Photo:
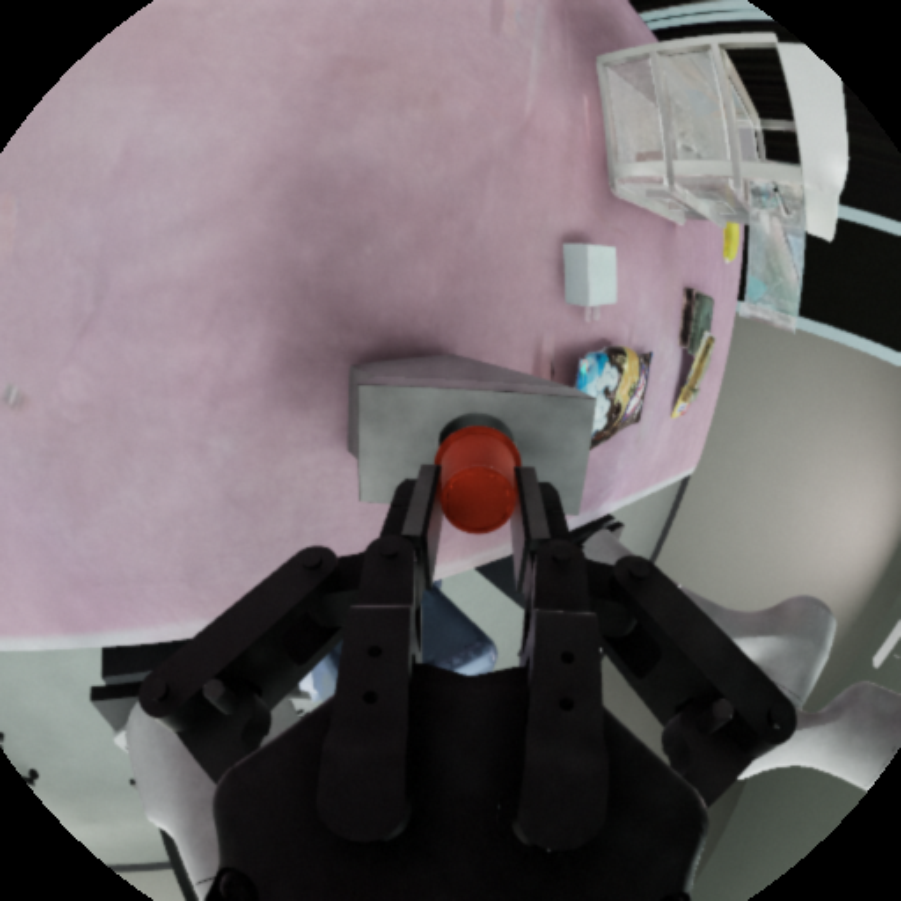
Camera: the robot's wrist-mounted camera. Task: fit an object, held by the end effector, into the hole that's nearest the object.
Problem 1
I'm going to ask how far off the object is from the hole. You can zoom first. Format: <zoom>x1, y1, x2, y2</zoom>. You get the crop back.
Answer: <zoom>370, 350, 550, 530</zoom>
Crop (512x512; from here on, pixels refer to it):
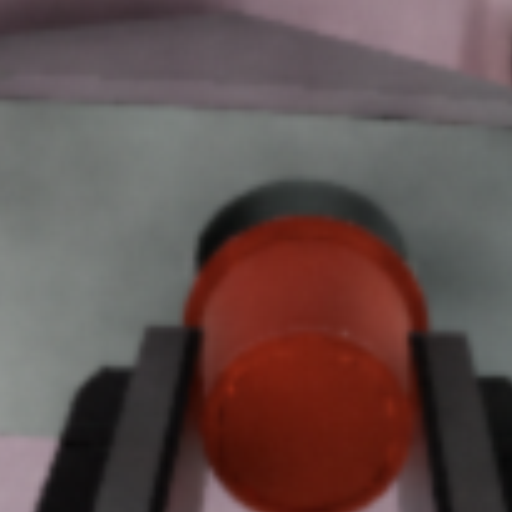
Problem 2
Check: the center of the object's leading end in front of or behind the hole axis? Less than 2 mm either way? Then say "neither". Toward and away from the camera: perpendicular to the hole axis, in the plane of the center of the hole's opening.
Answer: neither
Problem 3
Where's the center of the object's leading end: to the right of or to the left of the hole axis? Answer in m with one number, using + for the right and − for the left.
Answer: 0.0005
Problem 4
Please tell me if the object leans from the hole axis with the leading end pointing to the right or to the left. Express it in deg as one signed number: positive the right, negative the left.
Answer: 0
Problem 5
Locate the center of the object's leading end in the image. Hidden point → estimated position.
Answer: (305, 334)
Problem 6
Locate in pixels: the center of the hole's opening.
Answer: (301, 295)
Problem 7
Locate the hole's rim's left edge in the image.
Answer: (184, 297)
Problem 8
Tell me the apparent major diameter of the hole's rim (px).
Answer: 234
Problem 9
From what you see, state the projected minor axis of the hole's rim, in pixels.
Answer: 224
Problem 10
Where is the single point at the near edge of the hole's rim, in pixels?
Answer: (298, 178)
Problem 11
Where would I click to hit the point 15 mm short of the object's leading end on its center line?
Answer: (306, 381)
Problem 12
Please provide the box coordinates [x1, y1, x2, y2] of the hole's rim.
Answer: [184, 178, 417, 404]
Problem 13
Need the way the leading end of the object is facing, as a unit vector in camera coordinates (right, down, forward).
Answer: [0.07, -0.31, 0.95]
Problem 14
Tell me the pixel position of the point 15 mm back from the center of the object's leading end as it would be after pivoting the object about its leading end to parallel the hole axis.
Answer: (306, 378)
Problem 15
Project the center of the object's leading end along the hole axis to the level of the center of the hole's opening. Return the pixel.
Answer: (304, 297)
